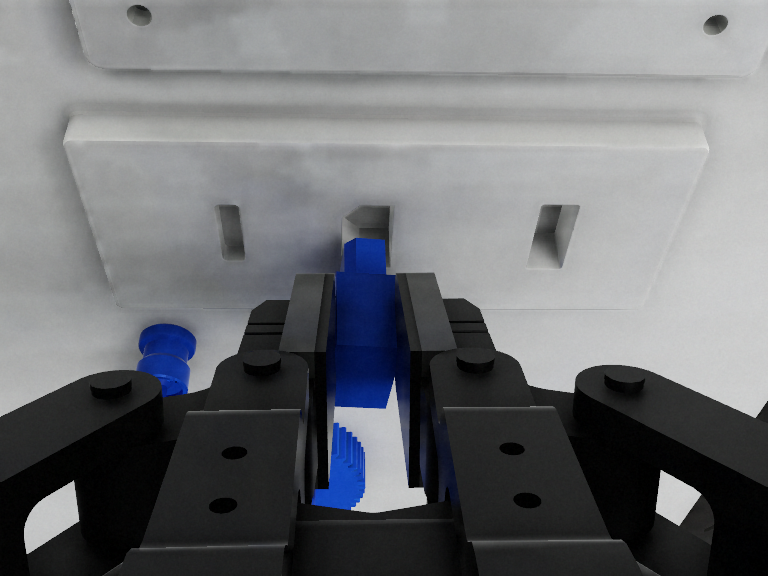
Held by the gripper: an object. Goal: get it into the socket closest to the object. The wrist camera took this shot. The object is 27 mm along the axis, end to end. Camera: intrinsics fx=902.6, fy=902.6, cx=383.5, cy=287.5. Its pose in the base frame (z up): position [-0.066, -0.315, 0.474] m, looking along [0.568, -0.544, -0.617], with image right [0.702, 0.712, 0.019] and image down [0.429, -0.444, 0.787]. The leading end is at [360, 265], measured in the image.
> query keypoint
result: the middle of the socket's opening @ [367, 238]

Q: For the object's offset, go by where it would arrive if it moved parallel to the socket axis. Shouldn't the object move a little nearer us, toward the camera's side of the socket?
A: Yes

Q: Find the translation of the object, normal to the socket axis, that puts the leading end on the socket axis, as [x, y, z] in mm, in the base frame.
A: [-1.6, 3.7, 0.0]

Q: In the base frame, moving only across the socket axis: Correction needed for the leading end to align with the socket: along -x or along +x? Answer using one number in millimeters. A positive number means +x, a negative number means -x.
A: -1.6

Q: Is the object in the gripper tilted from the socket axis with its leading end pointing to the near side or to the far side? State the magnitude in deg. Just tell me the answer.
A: 0 degrees

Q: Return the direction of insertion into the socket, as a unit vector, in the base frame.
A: [0.00, 0.00, -1.00]

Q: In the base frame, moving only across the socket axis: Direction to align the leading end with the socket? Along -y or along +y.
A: +y

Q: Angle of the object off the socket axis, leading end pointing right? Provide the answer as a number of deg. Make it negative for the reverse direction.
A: -1

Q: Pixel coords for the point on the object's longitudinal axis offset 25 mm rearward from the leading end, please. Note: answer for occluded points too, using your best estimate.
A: [362, 370]

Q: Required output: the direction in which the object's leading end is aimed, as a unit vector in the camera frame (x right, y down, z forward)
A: [-0.03, -0.79, 0.61]

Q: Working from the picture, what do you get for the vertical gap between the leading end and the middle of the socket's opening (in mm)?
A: 4.0 mm

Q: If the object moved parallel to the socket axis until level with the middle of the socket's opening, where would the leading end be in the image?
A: [360, 250]
